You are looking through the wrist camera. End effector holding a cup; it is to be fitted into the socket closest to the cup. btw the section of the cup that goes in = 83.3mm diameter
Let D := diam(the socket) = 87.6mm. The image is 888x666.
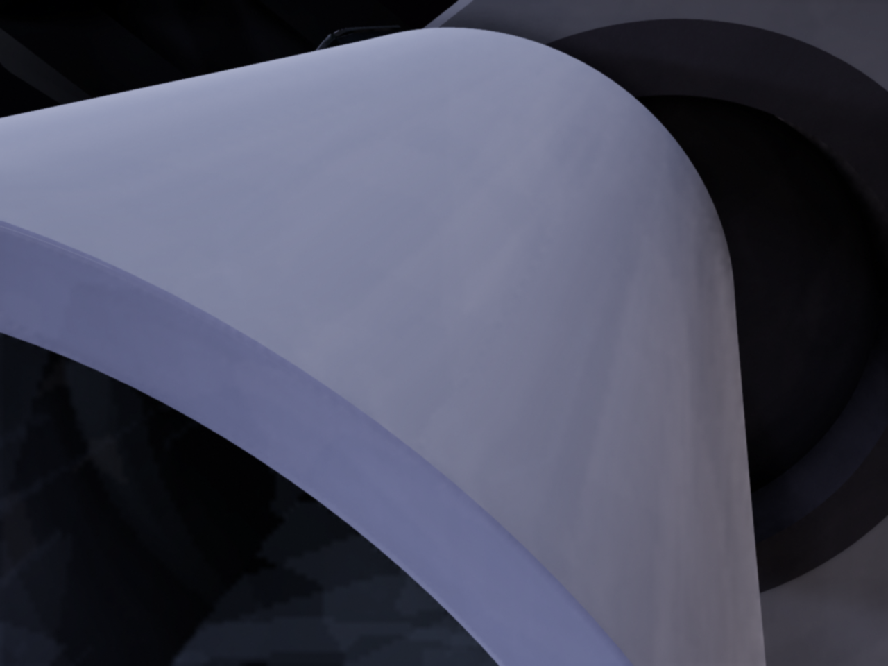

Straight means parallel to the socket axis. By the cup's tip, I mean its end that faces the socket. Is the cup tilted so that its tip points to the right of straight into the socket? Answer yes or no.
yes

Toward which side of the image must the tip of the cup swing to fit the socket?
Left

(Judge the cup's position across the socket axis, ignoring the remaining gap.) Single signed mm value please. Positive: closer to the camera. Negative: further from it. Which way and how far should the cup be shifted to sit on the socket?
-18.0

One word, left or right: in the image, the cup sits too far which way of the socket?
left

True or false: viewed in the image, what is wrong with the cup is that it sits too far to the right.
False
